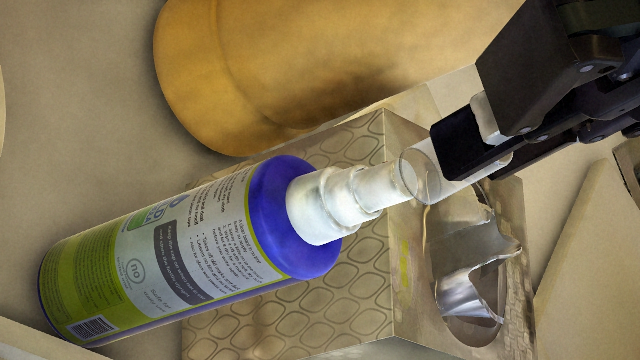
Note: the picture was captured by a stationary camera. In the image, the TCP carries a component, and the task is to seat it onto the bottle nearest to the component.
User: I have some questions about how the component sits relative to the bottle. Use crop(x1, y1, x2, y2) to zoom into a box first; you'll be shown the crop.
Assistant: crop(350, 130, 450, 230)
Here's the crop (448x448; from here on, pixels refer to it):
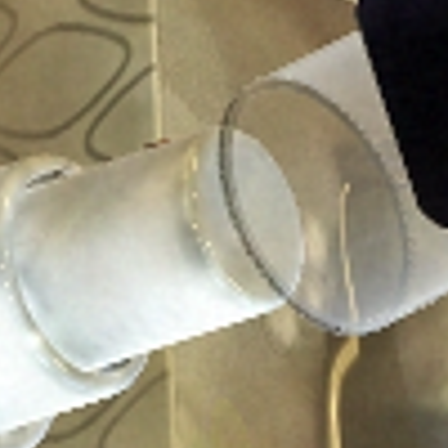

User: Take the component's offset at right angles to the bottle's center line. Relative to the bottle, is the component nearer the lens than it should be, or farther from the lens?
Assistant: Farther

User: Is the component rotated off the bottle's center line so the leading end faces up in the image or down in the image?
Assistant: Down

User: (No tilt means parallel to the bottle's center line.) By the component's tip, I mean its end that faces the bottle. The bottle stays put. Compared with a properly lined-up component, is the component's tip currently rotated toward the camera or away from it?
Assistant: The tip is rotated 2.5° away from the camera.

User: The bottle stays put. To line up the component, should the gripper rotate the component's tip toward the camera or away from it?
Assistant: Rotate the tip 2.5° toward the camera.

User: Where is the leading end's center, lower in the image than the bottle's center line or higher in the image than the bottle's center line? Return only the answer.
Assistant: Lower

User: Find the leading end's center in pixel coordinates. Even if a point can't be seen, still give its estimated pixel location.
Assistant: [314, 206]

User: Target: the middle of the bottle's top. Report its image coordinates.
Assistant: [249, 215]

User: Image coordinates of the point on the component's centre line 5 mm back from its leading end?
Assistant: [358, 183]

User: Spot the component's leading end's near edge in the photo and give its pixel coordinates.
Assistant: [237, 234]

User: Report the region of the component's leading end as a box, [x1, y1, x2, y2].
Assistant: [217, 78, 408, 335]

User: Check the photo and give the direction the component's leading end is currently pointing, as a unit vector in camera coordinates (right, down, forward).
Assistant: [-0.68, 0.37, 0.63]

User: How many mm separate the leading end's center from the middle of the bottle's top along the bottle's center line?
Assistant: 3.9 mm

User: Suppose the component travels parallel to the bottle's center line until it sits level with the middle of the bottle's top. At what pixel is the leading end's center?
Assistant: [277, 219]
